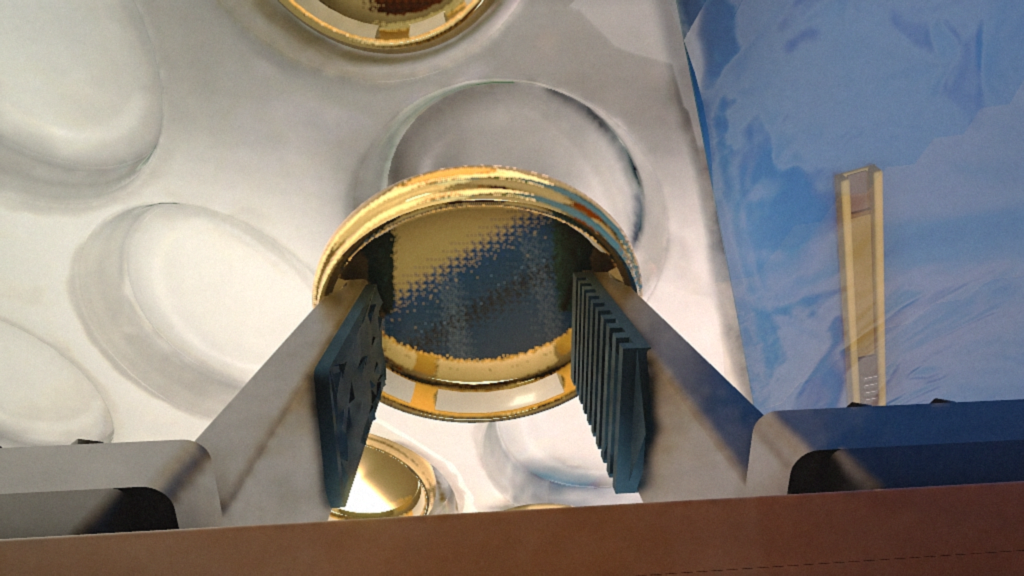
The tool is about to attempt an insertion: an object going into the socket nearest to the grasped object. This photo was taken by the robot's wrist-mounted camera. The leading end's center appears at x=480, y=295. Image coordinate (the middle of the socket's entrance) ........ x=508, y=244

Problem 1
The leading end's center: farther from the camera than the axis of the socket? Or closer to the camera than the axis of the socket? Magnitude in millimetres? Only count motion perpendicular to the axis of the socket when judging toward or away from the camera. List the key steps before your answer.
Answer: Leading end at x=480, y=295, socket at x=508, y=244
Gap along the axis ≈ 32.9 mm
Pushed straight in, it lands at x=492, y=226
Its miss has a component of 15.5 px closer to the camera
Scale that way ≈ 3.32 px/mm
Offset = 15.5 / 3.32 = 4.7 mm
Final answer: 4.7 mm closer

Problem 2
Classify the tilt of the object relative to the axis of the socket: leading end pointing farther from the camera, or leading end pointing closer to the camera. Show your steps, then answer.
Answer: Leading end at x=480, y=295
10 mm back along its center line: x=481, y=329
If it were straight, that would be at x=475, y=323
The difference has a component of 5.8 px farther from the camera
At about 3.94 px/mm, that's 5.8 / 3.94 = 1.5 mm
Its back end leans asin(1.5 / 10) = 9° that way, so its leading end points closer to the camera
Final answer: closer

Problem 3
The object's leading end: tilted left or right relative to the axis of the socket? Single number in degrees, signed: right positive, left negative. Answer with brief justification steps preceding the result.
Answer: Leading end at x=480, y=295
10 mm back along its center line: x=481, y=329
If it were straight, that would be at x=475, y=323
The difference has a component of 7.4 px right
At about 4.96 px/mm, that's 7.4 / 4.96 = 1.5 mm
Its back end leans asin(1.5 / 10) = 9° that way, so its leading end points left
Final answer: -9

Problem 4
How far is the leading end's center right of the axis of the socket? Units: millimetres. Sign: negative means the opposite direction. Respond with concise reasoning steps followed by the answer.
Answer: Leading end at x=480, y=295, socket at x=508, y=244
Gap along the axis ≈ 32.9 mm
Pushed straight in, it lands at x=492, y=226
Its miss has a component of 18.1 px left
Scale that way ≈ 3.74 px/mm
Offset = 18.1 / 3.74 = 4.8 mm
Final answer: -4.8

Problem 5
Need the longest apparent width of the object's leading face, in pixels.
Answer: 308

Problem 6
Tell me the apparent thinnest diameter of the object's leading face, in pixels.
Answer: 227

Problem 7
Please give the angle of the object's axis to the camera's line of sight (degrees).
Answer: 43
